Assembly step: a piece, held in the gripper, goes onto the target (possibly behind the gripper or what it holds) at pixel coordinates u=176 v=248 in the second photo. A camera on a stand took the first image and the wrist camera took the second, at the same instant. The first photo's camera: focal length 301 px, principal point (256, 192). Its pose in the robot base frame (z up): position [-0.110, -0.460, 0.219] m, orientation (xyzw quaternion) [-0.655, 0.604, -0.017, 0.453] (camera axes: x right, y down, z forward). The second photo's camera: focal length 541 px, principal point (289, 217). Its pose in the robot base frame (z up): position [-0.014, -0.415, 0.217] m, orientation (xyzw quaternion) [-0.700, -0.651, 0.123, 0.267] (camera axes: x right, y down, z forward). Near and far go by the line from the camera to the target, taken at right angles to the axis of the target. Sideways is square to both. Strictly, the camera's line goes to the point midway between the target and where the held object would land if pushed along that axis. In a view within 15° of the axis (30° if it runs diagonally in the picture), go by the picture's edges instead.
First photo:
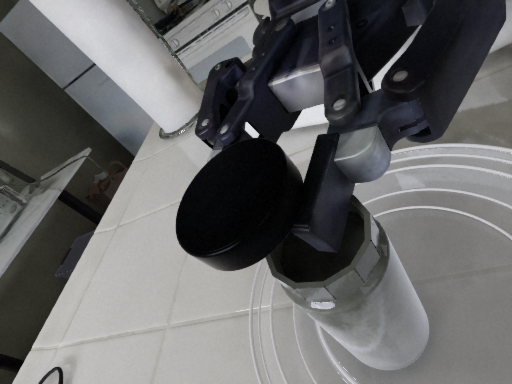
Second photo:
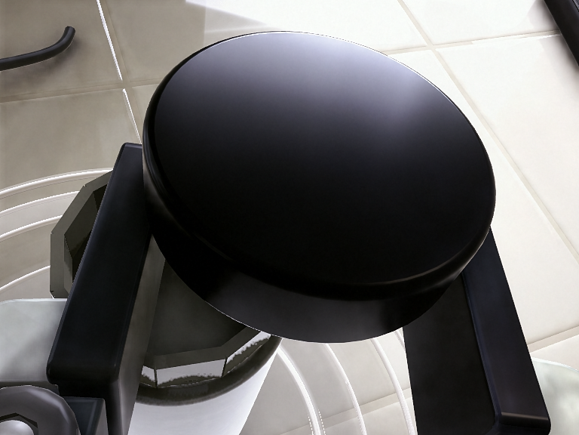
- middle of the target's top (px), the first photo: (313, 234)
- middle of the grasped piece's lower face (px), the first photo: (246, 209)
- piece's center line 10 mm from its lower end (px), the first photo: (228, 193)
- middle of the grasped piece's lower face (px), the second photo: (308, 195)
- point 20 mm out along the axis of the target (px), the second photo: (177, 174)
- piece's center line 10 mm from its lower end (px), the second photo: (325, 146)
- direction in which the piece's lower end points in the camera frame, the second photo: [-0.19, 0.60, 0.77]
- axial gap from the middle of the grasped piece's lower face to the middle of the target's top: 16.8 mm
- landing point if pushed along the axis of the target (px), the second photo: (287, 252)
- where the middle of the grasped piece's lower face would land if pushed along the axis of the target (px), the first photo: (270, 234)
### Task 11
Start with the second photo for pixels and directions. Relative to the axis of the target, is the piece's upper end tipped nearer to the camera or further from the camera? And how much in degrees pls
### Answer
further, 5°
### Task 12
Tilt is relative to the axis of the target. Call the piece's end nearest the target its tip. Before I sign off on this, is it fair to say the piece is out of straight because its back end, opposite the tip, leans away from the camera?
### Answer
Yes
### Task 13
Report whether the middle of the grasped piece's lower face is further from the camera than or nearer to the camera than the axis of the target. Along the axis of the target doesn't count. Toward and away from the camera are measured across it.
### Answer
further
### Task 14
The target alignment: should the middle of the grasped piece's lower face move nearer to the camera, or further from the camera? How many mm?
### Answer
nearer, 2.9 mm
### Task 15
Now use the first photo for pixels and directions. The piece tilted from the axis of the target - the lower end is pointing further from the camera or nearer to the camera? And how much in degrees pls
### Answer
further, 2°
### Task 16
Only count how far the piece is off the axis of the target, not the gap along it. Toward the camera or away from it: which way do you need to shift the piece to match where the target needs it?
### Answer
Toward
